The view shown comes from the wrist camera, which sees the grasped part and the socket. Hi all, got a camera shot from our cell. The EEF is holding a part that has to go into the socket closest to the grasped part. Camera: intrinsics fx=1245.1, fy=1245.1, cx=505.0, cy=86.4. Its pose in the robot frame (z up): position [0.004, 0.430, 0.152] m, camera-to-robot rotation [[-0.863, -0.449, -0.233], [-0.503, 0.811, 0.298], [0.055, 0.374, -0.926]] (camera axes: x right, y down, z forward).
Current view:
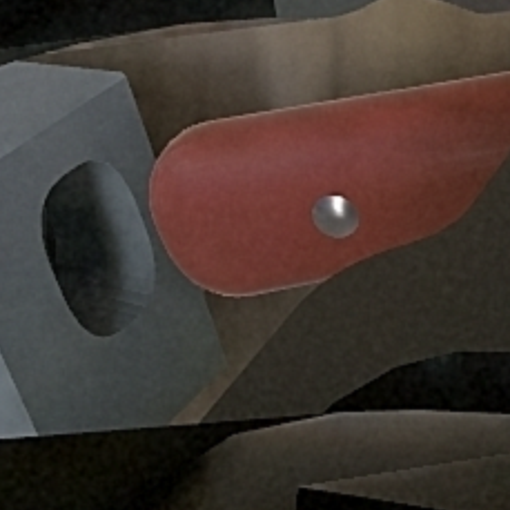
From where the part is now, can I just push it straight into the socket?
No. Swing the part's rear end 19° down in the image and 14° toward the camera, pivoting on its leading end. Move the part 4 mm down in the image and 1 mm toward the camera. Then slide it straight in.

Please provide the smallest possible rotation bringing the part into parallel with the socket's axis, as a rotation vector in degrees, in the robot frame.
[-17, 15, -6]

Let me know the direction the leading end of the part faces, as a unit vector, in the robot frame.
[0.70, 0.69, -0.18]

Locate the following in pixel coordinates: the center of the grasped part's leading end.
(165, 220)

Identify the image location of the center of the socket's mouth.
(101, 249)

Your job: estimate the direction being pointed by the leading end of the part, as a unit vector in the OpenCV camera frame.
[-0.96, 0.18, 0.22]

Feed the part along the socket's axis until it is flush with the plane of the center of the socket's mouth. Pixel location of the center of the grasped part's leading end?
(115, 211)

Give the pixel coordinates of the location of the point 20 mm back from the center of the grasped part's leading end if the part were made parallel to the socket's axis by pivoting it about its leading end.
(329, 251)

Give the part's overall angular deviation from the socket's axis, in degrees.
23
